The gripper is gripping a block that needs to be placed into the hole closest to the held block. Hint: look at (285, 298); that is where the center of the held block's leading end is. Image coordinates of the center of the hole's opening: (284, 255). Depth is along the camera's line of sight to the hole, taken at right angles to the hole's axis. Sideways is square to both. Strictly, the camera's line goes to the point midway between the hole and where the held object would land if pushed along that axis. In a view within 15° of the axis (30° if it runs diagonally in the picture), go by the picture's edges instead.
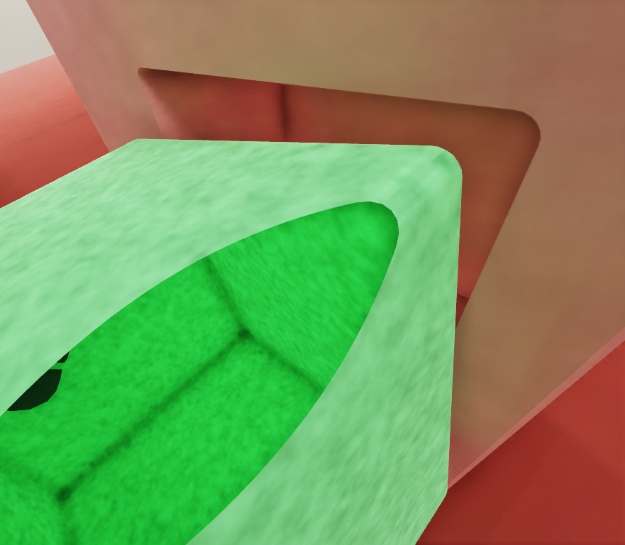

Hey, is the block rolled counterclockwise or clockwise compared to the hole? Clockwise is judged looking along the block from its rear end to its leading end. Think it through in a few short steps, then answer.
Across its leading end, its midline runs from (205, 254) to (458, 394)
Matched to the hole, that would run from (196, 235) to (451, 417)
So it's rolled about 12° counterclockwise
Answer: Counterclockwise
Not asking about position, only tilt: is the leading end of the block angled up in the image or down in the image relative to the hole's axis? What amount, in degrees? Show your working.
Leading end at (285, 298)
30 mm back along its center line: (134, 431)
If it were straight, that would be at (139, 440)
The difference has a component of 9.0 px up in the image
At about 7.32 px/mm, that's 9.0 / 7.32 = 1.2 mm
Its rear end leans asin(1.2 / 30) = 2° that way, so its leading end points down in the image
Answer: 2° down
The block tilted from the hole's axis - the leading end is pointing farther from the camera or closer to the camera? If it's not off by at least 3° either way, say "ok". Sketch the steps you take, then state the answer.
If it were straight, the block would be seen about 67° from end-on
It's seen about 69° from end-on
Its rear end leans 69 - 67 = 2° farther from the camera, so its leading end points closer to the camera
Answer: ok
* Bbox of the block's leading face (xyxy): [141, 135, 476, 488]
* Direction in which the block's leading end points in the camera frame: [0.73, -0.59, 0.36]
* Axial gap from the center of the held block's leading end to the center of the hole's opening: 5.7 mm
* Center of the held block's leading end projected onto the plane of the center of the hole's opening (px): (306, 278)
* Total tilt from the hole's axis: 3°
